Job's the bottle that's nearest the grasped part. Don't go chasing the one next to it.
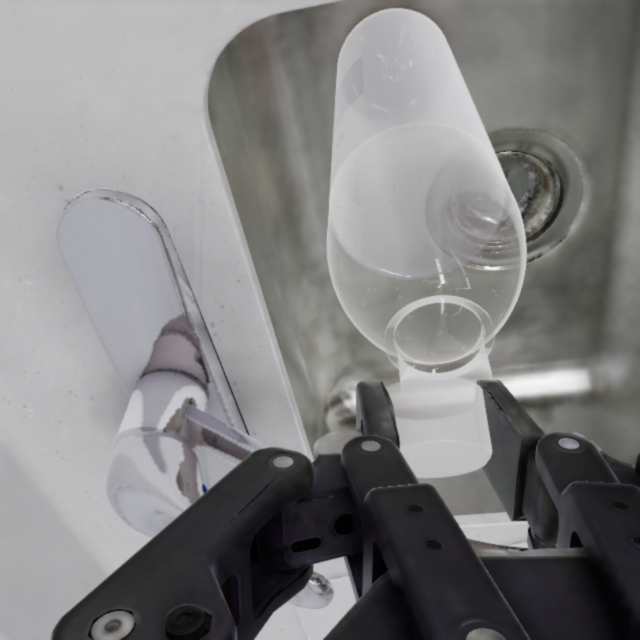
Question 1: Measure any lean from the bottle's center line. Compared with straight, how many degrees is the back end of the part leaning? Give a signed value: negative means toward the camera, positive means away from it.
+19°
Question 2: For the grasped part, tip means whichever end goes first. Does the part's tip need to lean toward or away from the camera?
It needs to lean away from the camera.
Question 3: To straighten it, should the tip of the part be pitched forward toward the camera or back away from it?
The tip should be pitched back away from the camera.
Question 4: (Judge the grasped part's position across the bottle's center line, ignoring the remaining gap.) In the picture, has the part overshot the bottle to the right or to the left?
It has overshot to the left.
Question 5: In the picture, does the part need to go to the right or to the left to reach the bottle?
It needs to go to the right.
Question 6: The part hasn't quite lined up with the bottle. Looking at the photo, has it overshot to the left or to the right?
It has overshot to the left.
